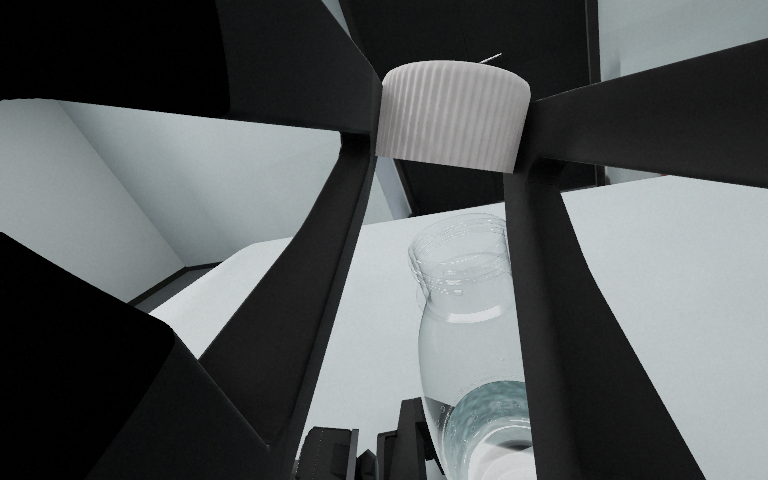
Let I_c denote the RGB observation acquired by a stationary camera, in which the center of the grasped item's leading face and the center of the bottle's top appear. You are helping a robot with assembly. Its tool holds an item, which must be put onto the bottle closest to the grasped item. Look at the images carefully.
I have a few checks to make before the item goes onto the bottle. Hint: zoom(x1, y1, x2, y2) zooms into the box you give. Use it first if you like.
zoom(310, 20, 600, 310)
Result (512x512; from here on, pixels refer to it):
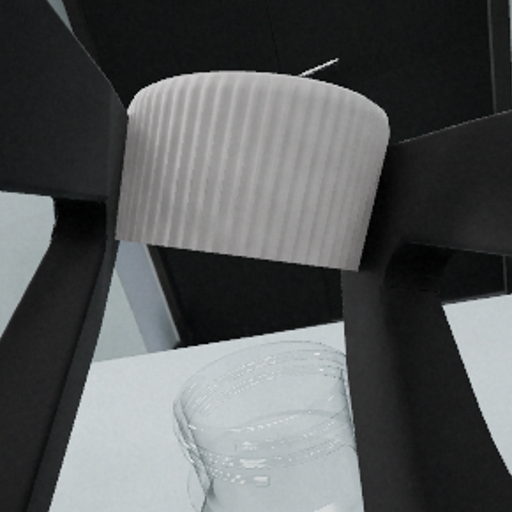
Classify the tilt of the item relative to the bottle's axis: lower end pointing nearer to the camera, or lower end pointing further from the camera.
nearer
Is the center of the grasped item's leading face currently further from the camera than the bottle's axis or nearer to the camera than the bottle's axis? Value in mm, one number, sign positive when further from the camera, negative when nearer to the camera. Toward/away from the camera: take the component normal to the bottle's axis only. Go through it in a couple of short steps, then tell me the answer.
Lower end at [230, 254], bottle at [256, 380]
Gap along the axis ≈ 20.6 mm
Pushed straight on, it lands at [267, 386]
Its miss has a component of 8.4 px nearer to the camera
Scale that way ≈ 3.06 px/mm
Offset = 8.4 / 3.06 = 2.7 mm
Final answer: -2.7
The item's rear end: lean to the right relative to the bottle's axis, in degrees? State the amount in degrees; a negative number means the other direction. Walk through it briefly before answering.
Lower end at [230, 254]
10 mm back along its center line: [244, 173]
If it were straight, that would be at [208, 177]
The difference has a component of 36.5 px to the right
At about 8.33 px/mm, that's 36.5 / 8.33 = 4.4 mm
Its rear end leans asin(4.4 / 10) = 26° that way, so its lower end points to the left
Final answer: 26
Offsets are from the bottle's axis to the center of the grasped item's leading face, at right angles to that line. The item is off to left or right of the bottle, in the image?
Right
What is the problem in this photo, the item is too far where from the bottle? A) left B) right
B
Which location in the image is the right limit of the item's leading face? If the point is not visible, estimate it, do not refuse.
[353, 270]
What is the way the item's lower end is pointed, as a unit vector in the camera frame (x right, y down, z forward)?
[-0.12, 0.95, 0.28]
